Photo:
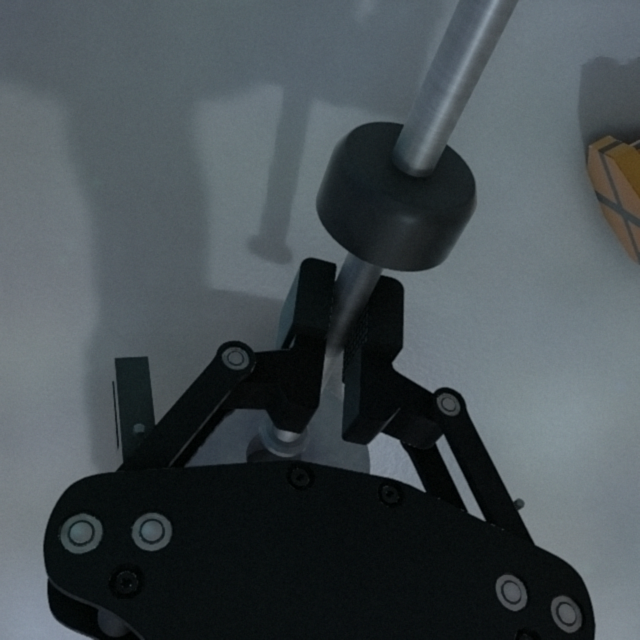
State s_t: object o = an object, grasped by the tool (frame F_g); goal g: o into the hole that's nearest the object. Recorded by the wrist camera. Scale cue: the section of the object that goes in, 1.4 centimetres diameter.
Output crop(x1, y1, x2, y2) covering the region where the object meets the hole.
crop(220, 400, 330, 510)
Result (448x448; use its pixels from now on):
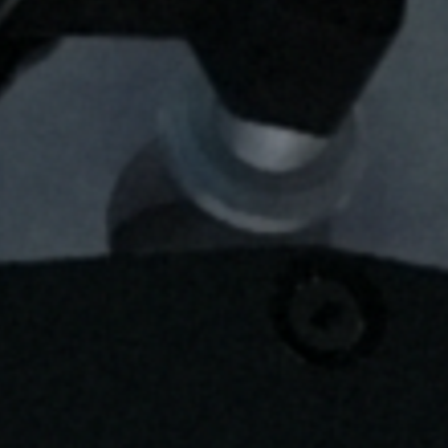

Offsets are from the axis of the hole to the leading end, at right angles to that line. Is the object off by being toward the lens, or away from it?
Away from the lens, 0.8 mm.

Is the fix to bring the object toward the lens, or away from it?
Toward the lens, 0.8 mm.
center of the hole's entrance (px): (219, 227)
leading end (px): (256, 148)
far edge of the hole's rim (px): (258, 131)
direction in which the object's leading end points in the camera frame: [-0.28, 0.64, 0.71]
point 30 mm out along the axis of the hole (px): (295, 38)
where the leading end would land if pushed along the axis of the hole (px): (228, 219)
